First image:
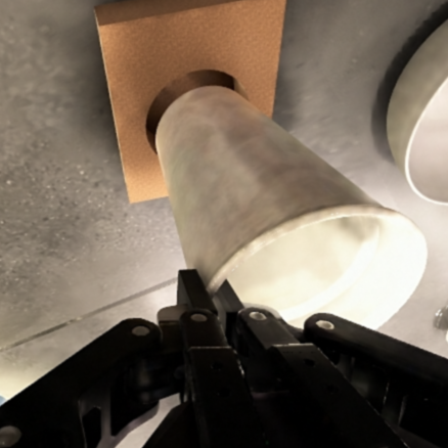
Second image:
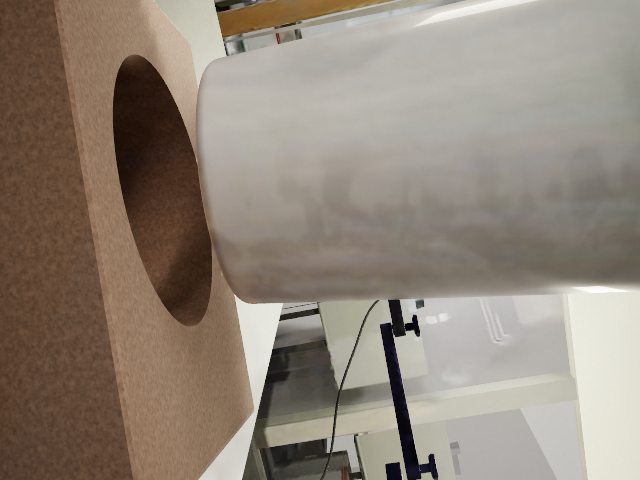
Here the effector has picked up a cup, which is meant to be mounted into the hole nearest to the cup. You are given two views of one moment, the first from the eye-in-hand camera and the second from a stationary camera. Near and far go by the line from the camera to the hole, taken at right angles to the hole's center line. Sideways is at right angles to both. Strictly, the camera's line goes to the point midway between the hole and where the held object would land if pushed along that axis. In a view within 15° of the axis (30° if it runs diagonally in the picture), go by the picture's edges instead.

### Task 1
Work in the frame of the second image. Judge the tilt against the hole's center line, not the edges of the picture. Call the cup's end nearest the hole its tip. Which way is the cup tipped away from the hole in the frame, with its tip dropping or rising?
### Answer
rising
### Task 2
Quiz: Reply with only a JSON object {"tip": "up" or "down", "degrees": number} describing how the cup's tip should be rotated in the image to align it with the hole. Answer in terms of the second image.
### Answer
{"tip": "down", "degrees": 3.7}
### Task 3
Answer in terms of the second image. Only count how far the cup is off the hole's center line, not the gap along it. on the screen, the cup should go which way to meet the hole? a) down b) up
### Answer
b
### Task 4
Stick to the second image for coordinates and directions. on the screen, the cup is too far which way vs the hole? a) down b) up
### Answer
a
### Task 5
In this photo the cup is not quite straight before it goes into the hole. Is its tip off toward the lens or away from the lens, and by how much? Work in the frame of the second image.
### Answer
Away from the lens, 2.1°
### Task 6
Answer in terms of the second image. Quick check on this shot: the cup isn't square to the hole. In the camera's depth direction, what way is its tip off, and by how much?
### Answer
Away from the camera, 2.1°
